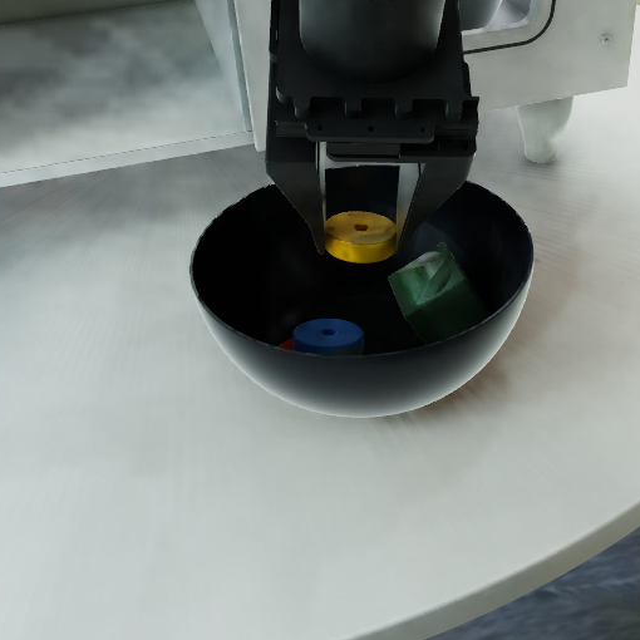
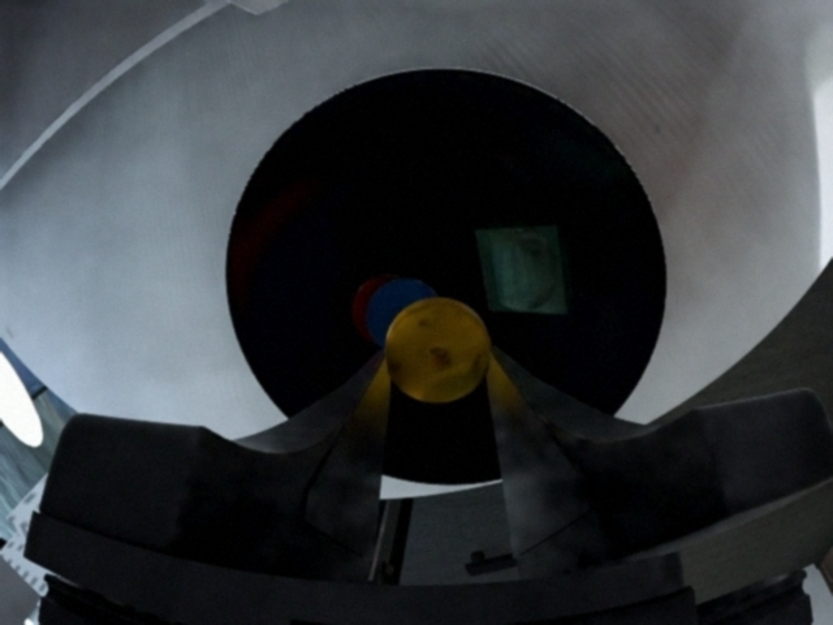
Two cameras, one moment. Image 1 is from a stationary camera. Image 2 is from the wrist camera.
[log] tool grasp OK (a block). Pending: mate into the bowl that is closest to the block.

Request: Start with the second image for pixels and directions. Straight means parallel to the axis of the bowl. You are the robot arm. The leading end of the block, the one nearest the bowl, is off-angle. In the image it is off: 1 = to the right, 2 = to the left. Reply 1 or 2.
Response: 2
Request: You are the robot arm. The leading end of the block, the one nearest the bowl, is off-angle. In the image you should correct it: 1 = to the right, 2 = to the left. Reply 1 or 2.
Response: 1
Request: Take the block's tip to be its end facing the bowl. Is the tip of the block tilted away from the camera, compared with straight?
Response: Yes
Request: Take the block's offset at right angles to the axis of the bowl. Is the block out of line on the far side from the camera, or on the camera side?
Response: On the far side from the camera, 8 mm.
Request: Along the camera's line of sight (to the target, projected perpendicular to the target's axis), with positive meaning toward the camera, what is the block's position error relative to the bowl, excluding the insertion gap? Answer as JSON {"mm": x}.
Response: {"mm": -8}
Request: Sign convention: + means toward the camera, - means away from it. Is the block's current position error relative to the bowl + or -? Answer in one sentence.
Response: The error is -.
